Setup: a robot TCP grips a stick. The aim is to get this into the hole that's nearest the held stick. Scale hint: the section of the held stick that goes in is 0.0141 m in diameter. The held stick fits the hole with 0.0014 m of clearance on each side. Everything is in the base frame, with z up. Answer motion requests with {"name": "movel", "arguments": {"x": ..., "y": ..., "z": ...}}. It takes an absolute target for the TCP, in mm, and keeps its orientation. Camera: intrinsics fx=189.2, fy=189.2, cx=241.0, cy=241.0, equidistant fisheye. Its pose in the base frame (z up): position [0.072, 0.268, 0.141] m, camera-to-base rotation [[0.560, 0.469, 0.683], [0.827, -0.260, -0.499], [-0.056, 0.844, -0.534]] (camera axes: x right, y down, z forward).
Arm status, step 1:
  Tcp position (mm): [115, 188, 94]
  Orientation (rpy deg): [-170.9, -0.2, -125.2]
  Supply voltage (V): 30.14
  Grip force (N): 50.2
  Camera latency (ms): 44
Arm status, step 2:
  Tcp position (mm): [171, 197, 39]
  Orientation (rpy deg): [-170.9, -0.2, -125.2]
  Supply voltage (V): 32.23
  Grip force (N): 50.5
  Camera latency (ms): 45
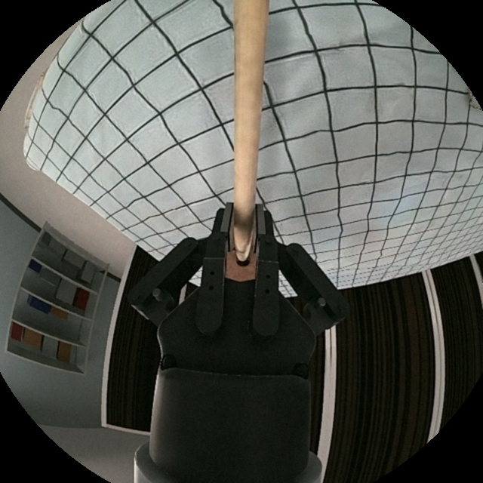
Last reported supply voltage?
32.23 V

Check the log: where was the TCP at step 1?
[115, 188, 94]

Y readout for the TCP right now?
197
